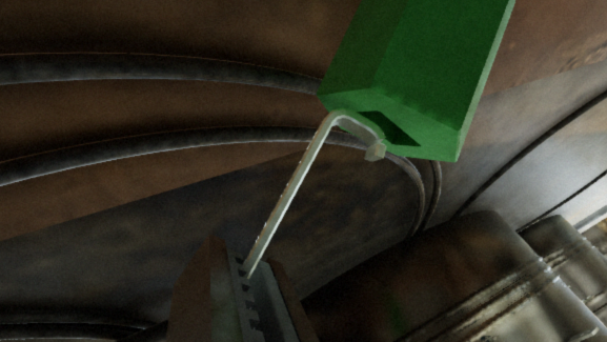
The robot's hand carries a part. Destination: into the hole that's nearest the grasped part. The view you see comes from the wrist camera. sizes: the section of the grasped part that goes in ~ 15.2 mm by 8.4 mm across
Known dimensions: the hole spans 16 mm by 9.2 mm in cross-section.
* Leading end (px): (360, 121)
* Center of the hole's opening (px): (386, 129)
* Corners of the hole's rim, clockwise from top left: (350, 112), (379, 110), (422, 146), (392, 144)
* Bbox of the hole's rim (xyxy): [350, 110, 422, 146]
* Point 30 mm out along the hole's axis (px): (333, 254)
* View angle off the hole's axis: 70 degrees
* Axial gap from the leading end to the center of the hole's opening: 0.9 mm
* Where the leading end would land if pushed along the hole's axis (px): (361, 117)
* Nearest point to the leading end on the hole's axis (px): (385, 133)
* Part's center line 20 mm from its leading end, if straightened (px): (323, 202)
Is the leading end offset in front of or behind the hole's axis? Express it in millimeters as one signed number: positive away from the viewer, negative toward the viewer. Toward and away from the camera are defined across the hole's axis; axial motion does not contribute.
-1.0
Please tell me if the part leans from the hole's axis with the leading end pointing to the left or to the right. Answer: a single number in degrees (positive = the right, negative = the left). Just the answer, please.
3
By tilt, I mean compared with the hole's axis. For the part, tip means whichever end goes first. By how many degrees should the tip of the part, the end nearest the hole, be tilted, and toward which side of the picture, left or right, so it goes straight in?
3° to the left
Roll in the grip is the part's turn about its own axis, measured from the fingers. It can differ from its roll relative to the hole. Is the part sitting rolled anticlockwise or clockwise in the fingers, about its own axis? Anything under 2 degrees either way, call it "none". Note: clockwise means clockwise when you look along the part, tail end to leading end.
Anticlockwise
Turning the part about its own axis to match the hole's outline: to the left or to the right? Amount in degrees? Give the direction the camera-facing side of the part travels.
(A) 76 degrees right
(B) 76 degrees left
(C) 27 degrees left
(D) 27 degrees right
D
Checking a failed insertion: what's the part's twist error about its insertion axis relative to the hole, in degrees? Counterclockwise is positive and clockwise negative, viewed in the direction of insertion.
27°
